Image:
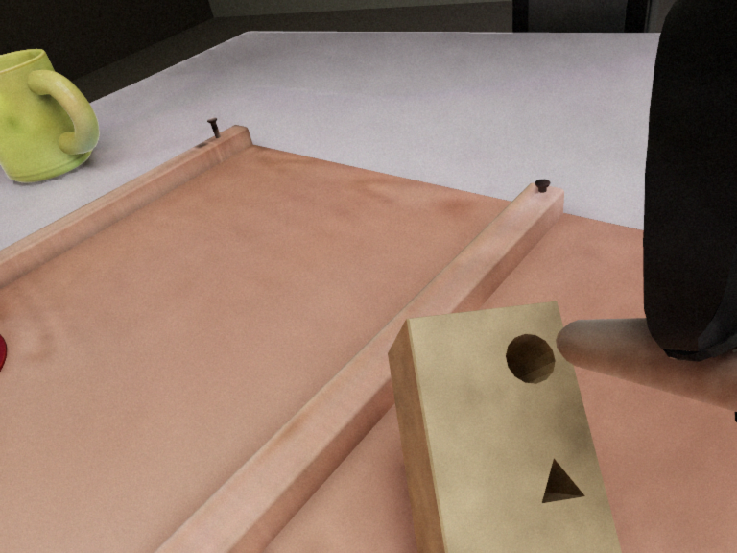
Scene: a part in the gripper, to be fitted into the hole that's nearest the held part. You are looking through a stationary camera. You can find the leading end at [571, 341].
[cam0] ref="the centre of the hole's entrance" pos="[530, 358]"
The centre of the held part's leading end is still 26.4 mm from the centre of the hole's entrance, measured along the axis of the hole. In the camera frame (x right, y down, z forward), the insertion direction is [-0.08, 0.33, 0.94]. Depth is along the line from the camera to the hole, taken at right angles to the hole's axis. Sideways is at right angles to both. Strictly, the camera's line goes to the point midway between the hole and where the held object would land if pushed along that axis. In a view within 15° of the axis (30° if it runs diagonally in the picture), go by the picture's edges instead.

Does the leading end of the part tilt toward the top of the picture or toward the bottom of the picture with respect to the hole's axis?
Up
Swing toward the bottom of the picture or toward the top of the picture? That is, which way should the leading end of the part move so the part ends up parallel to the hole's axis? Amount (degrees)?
16° down
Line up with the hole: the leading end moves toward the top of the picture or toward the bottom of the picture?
Up
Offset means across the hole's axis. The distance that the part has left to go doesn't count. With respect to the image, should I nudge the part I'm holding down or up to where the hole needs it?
up
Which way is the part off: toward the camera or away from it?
Toward the camera, 2 mm.
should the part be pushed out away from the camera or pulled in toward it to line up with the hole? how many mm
pushed out away from the camera, 2 mm
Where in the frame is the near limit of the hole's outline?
[509, 369]
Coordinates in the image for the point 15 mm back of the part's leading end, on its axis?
[615, 347]
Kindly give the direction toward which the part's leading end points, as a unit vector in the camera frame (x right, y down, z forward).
[-0.12, 0.06, 0.99]
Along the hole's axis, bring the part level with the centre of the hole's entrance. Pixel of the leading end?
[524, 366]
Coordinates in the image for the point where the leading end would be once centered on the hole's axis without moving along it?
[578, 332]
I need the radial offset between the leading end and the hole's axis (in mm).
2
